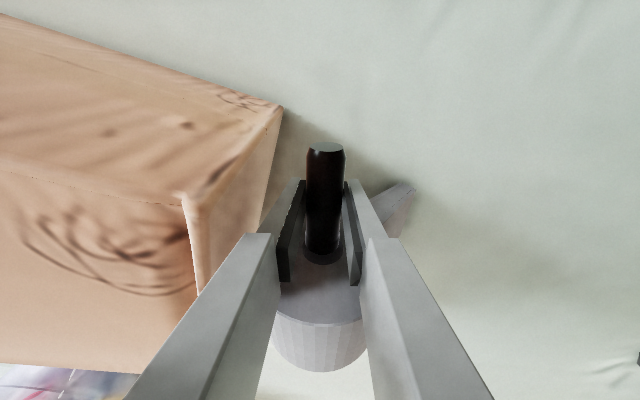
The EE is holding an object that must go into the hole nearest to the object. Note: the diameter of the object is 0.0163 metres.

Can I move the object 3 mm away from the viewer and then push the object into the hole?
No. That move goes the wrong way. Move the object 3 mm toward the viewer. Then slide it straight in.
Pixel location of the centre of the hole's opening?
(322, 247)
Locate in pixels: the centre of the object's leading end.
(322, 241)
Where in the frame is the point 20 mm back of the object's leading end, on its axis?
(323, 208)
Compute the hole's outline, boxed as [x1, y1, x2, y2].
[301, 232, 343, 265]
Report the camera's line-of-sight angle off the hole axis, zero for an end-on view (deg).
42
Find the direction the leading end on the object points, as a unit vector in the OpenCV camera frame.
[-0.03, 0.84, 0.53]
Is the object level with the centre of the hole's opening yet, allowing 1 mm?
yes
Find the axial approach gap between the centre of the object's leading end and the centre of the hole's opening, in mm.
0
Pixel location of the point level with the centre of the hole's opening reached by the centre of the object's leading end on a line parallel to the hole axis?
(322, 242)
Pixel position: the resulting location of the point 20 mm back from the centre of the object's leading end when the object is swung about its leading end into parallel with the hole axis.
(323, 209)
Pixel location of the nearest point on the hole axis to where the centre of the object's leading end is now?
(322, 246)
